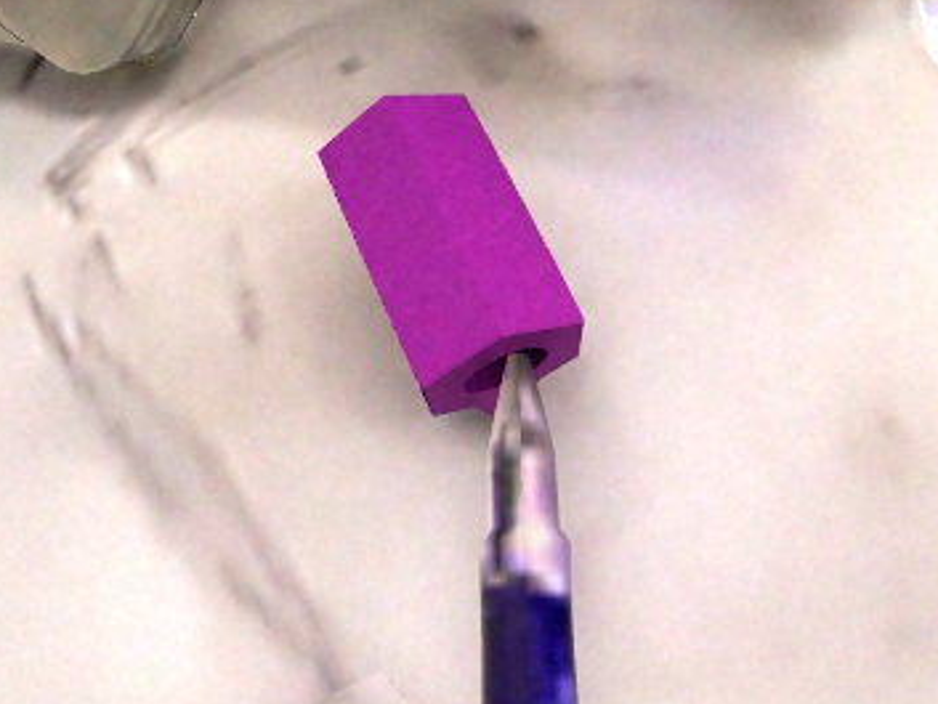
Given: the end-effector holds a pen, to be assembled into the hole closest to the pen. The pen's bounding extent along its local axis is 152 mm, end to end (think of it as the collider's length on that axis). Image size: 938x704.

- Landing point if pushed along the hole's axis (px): (515, 351)
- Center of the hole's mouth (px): (505, 371)
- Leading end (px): (518, 356)

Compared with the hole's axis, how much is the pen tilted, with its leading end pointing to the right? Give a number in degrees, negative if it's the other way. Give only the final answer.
21

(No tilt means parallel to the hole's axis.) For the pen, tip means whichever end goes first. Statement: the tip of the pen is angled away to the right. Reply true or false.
true

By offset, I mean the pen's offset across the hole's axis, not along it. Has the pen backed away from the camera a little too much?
No

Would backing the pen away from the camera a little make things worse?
No
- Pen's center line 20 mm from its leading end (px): (523, 497)

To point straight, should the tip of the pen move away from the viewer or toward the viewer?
toward

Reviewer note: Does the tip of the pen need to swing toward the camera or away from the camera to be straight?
The tip needs to swing 3° toward the camera.
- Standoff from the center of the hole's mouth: 0.8 mm
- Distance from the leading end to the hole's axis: 6.7 mm
